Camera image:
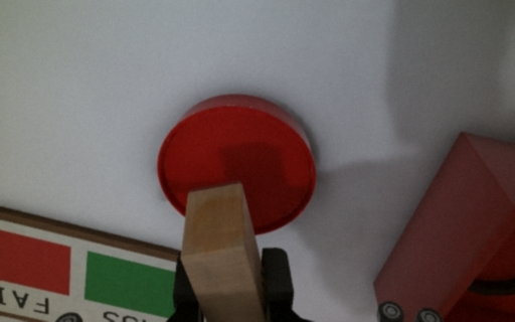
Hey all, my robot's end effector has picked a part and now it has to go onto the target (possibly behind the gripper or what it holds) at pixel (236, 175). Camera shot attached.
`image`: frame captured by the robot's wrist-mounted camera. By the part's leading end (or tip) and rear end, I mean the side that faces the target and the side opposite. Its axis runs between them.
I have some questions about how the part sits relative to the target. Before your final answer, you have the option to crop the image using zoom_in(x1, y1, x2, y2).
zoom_in(90, 10, 390, 310)
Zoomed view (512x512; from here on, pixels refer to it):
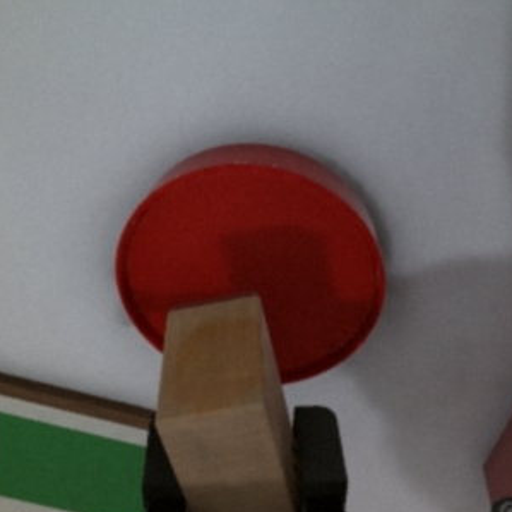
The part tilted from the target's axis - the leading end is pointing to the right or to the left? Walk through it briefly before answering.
Leading end at (239, 383)
20 mm back along its center line: (240, 462)
If it were straight, that would be at (225, 463)
The difference has a component of 14.5 px to the right
At about 5.67 px/mm, that's 14.5 / 5.67 = 2.6 mm
Its rear end leans asin(2.6 / 20) = 7° that way, so its leading end points to the left
So: Left
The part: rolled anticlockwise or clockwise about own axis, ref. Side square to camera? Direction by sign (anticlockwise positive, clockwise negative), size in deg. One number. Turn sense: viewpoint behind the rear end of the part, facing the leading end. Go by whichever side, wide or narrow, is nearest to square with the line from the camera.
12
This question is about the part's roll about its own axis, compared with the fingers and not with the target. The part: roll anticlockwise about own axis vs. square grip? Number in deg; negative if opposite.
13
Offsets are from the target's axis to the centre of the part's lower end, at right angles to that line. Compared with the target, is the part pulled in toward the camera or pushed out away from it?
Pushed out
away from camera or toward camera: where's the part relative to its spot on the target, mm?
away from camera, 4.4 mm
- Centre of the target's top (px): (250, 282)
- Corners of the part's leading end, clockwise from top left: (171, 305), (256, 289), (296, 448), (225, 461)
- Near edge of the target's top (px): (269, 168)
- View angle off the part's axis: 43°
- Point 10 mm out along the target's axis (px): (245, 309)
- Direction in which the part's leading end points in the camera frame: [-0.07, -0.55, 0.83]
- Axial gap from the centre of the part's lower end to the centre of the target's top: 27.9 mm
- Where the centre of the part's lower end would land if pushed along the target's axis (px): (253, 298)
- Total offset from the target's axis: 4.6 mm
